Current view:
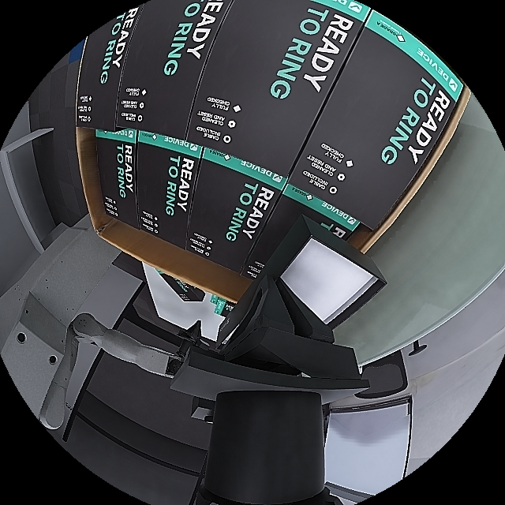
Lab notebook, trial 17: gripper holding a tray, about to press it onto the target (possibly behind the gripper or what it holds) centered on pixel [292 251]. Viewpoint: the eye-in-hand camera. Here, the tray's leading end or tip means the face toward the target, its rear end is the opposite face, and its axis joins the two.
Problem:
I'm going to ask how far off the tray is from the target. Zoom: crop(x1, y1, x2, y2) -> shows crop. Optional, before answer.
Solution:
crop(160, 100, 450, 390)
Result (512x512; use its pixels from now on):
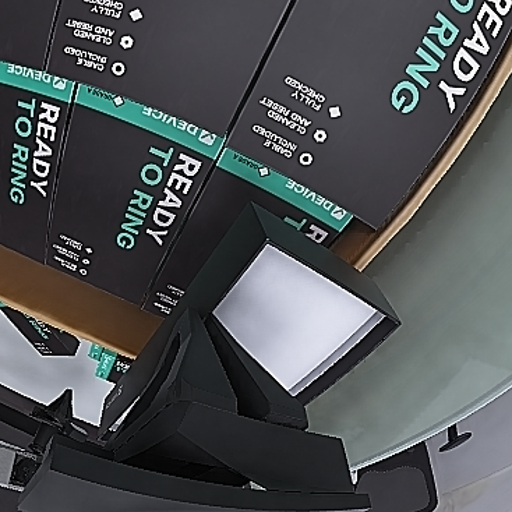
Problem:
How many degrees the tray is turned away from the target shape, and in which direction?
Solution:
6° clockwise
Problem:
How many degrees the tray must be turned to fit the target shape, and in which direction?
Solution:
6° counterclockwise
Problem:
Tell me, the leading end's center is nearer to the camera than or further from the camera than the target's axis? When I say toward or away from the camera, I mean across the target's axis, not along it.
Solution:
Further
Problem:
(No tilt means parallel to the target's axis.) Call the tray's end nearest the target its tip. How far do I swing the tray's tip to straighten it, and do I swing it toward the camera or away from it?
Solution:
7°, toward the camera
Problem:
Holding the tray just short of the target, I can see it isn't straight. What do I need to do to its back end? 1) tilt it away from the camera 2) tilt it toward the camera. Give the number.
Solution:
1
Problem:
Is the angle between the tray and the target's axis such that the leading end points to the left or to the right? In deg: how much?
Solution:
11 deg left
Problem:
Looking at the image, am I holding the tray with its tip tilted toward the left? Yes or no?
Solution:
Yes
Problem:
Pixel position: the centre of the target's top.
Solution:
(234, 267)
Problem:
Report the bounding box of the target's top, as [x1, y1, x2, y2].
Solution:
[139, 132, 361, 347]
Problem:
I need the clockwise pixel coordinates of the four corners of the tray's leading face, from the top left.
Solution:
(249, 199), (374, 281), (208, 430), (104, 398)
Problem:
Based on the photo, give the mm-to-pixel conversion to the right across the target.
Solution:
1.2
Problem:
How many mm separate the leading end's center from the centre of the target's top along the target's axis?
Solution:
80.4 mm
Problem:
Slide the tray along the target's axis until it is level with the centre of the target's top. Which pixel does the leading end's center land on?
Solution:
(234, 273)
